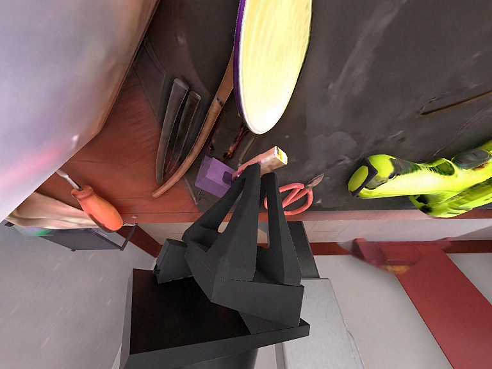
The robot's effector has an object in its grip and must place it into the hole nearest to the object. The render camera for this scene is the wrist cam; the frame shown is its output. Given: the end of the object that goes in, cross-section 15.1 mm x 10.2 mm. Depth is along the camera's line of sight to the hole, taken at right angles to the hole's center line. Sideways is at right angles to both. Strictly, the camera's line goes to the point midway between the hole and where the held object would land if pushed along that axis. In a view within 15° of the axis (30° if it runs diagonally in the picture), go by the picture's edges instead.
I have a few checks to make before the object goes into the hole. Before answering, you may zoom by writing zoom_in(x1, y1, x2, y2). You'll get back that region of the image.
zoom_in(200, 130, 300, 230)
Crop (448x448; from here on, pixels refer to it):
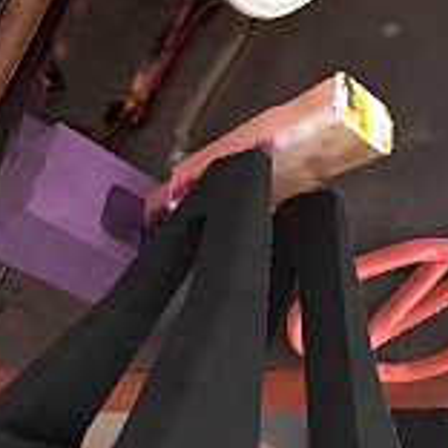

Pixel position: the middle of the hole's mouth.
[137, 222]

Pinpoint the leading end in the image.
[164, 215]

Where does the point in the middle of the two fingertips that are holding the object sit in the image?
[278, 174]

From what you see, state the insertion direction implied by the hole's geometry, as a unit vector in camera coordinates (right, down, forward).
[-0.63, 0.29, 0.72]

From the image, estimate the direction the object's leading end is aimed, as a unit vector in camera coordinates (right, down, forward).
[-0.63, 0.27, 0.73]

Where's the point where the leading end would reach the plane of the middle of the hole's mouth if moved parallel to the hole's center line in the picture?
[160, 217]

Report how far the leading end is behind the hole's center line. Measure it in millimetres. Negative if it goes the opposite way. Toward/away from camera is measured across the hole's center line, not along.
7.0

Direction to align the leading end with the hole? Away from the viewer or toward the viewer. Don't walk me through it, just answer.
toward
